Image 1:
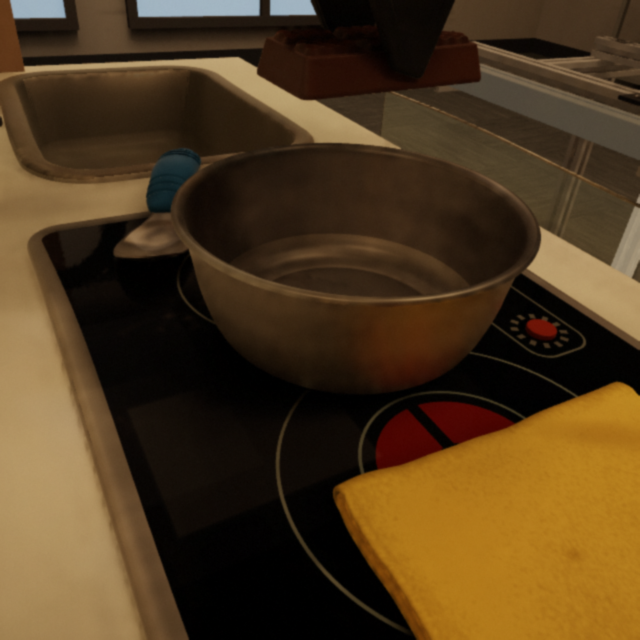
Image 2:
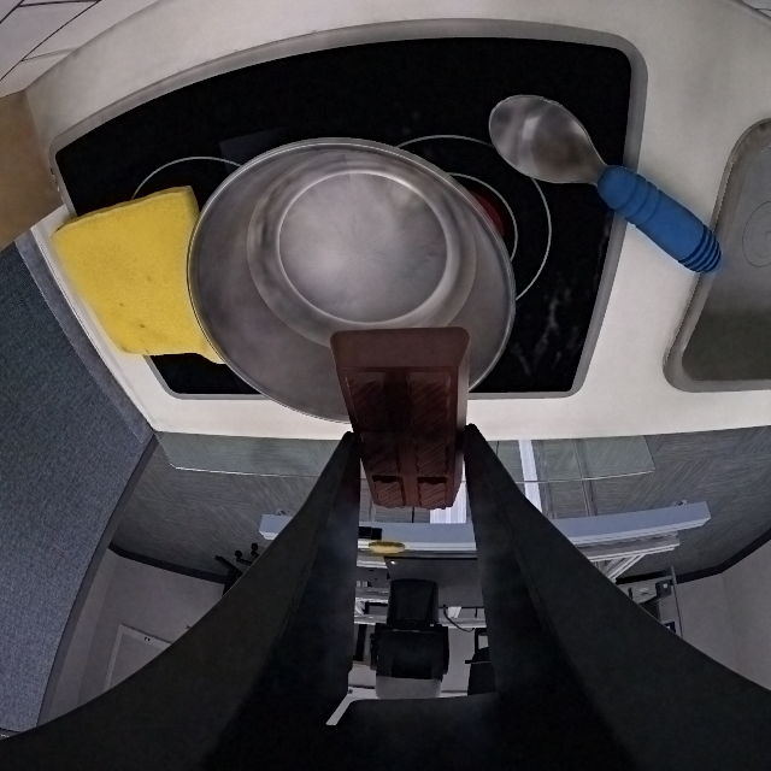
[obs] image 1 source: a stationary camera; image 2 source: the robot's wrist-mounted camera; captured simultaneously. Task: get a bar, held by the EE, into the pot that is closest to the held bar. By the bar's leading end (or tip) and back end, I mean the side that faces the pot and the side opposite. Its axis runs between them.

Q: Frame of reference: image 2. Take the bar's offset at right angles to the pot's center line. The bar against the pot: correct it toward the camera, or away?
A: toward the camera

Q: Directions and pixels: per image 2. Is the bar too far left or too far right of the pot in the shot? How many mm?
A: Right, 26.5 mm

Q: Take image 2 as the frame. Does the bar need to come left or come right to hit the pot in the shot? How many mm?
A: Left, 26.5 mm
